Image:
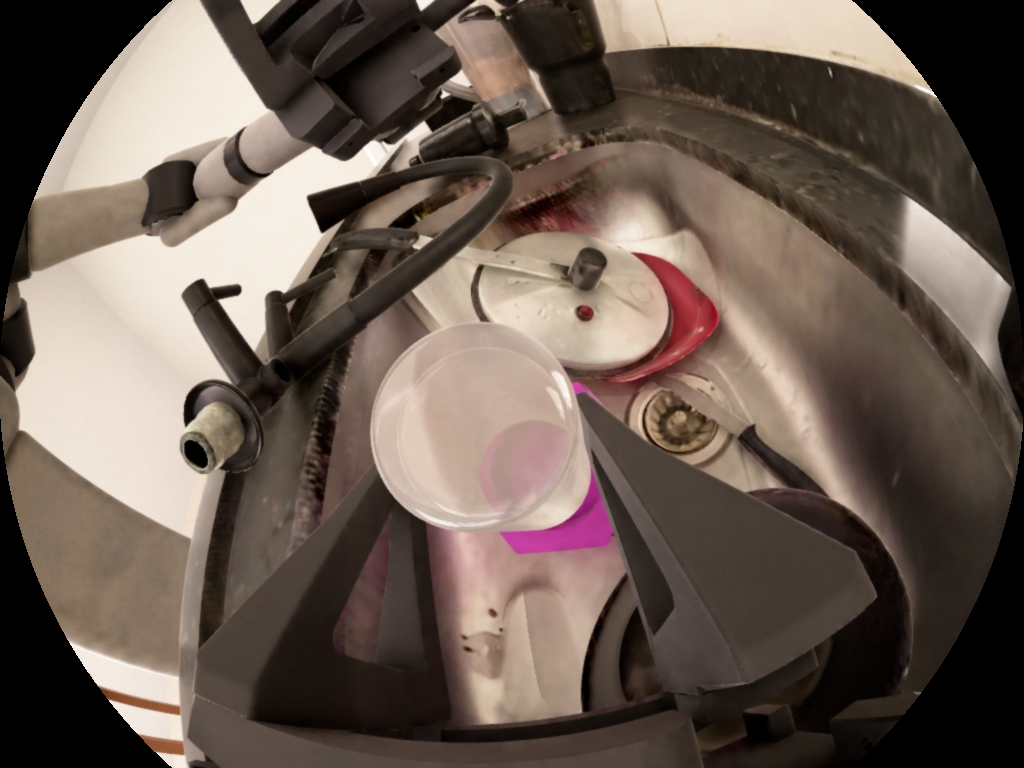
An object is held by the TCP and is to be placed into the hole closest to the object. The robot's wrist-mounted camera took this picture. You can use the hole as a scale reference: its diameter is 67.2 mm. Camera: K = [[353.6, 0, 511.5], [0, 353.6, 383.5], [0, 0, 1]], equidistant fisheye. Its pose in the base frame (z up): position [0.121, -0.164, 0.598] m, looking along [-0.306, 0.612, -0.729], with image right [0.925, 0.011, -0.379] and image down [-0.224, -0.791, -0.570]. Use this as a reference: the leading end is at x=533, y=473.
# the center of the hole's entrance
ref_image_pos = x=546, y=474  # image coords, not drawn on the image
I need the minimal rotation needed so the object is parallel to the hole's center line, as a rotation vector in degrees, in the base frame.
[12, -11, -7]

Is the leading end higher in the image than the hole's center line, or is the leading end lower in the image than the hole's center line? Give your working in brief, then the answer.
Leading end at x=533, y=473, hole at x=546, y=474
Gap along the axis ≈ 9.4 mm
Pushed straight in, it lands at x=537, y=470
Its miss has a component of 3.5 px up in the image
Scale that way ≈ 1.72 px/mm
Offset = 3.5 / 1.72 = 2.0 mm
=> Higher

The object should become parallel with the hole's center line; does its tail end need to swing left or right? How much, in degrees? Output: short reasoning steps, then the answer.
Leading end at x=533, y=473
50 mm back along its center line: x=522, y=465
If it were straight, that would be at x=500, y=494
The difference has a component of 20.8 px right
At about 2.33 px/mm, that's 20.8 / 2.33 = 8.9 mm
Its tail end leans asin(8.9 / 50) = 10° that way, so its leading end points left
=> Left, 10°

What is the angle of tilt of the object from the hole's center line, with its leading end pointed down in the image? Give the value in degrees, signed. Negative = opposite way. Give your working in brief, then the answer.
Leading end at x=533, y=473
50 mm back along its center line: x=522, y=465
If it were straight, that would be at x=500, y=494
The difference has a component of 29.2 px up in the image
At about 2.38 px/mm, that's 29.2 / 2.38 = 12.3 mm
Its tail end leans asin(12.3 / 50) = 14° that way, so its leading end points down in the image
=> +14

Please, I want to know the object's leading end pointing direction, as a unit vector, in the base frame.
[-0.22, 0.34, -0.91]

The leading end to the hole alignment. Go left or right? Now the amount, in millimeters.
Right, 5.0 mm

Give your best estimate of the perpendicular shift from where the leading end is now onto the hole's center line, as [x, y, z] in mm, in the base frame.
[4.5, -2.6, -1.6]

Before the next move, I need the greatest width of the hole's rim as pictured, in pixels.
117 px

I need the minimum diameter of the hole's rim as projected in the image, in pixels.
112 px

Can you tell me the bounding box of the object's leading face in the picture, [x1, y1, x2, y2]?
[477, 417, 590, 529]

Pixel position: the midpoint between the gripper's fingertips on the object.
x=489, y=434

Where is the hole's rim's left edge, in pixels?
x=491, y=470

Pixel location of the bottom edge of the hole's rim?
x=545, y=529

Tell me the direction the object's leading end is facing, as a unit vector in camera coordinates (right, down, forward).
[0.14, 0.31, 0.94]

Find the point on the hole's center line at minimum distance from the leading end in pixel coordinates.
x=542, y=477
